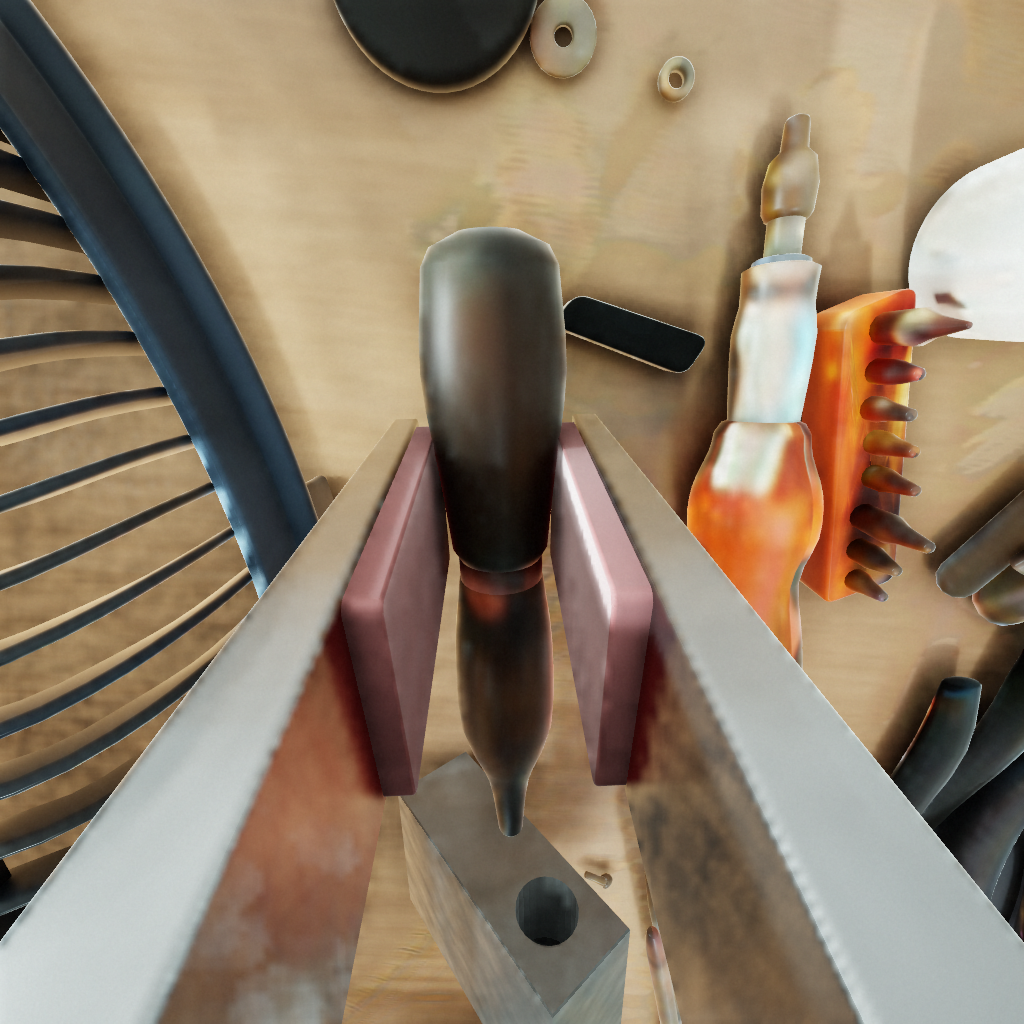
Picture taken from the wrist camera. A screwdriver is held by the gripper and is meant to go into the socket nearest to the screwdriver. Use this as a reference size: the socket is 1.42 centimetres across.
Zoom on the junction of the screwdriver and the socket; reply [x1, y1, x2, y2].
[300, 544, 780, 1024]
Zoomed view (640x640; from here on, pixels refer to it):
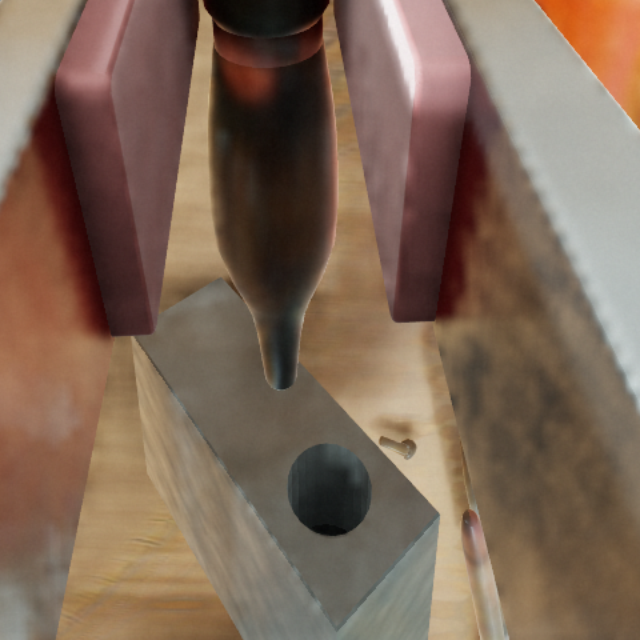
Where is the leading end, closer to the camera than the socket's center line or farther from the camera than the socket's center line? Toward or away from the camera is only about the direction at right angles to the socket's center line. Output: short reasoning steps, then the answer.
Leading end at (281, 379), socket at (329, 486)
Gap along the axis ≈ 28.7 mm
Pushed straight in, it lands at (283, 507)
Its miss has a component of 22.2 px closer to the camera
Scale that way ≈ 6.67 px/mm
Offset = 22.2 / 6.67 = 3.3 mm
Answer: closer
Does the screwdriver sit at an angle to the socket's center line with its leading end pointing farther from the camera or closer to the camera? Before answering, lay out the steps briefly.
Leading end at (281, 379)
50 mm back along its center line: (271, 93)
If it were straight, that would be at (275, 85)
The difference has a component of 7.5 px closer to the camera
At about 4.23 px/mm, that's 7.5 / 4.23 = 1.8 mm
Its tail end leans asin(1.8 / 50) = 2° that way, so its leading end points farther from the camera
Answer: farther
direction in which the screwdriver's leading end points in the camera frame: [0.02, 0.93, 0.36]
